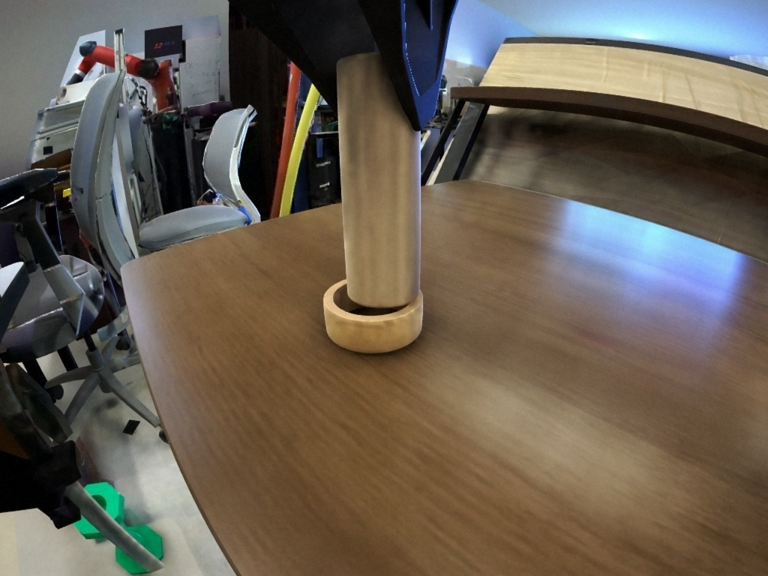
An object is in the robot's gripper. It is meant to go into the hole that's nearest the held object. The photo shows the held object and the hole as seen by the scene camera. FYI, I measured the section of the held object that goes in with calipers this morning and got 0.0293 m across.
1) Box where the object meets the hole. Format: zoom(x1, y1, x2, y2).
zoom(280, 20, 620, 360)
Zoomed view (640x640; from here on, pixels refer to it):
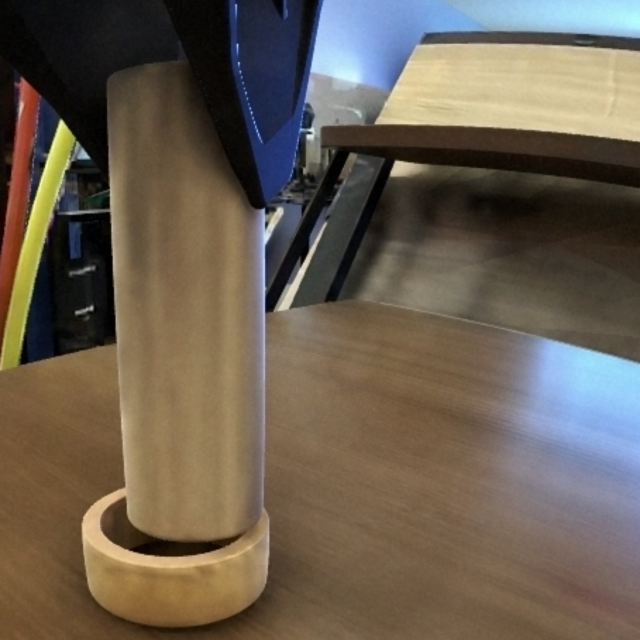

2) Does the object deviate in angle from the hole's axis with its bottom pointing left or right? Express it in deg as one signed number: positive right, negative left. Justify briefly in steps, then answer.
Bottom at [195, 512]
50 mm back along its center line: [188, 276]
If it were straight, that would be at [191, 277]
The difference has a component of 2.3 px left
At about 5.22 px/mm, that's 2.3 / 5.22 = 0.4 mm
Its tail end leans asin(0.4 / 50) = 0° that way
Final answer: 0

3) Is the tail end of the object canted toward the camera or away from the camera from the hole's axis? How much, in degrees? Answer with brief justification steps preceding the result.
Bottom at [195, 512]
50 mm back along its center line: [188, 276]
If it were straight, that would be at [191, 277]
The difference has a component of 1.5 px away from the camera
At about 0.66 px/mm, that's 1.5 / 0.66 = 2.3 mm
Its tail end leans asin(2.3 / 50) = 3° that way, so its bottom points toward the camera
Final answer: 3° away

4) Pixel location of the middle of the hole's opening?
[175, 517]

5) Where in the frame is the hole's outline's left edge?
[100, 519]

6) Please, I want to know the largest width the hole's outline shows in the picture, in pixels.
151

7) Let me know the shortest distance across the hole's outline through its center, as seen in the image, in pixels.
70

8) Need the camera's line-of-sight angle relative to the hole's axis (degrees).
62

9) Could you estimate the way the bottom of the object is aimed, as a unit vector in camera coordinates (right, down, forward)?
[0.03, 0.91, 0.41]

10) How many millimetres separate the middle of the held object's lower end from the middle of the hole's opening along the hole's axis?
1.1 mm

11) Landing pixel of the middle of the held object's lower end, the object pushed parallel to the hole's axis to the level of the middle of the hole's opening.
[195, 517]
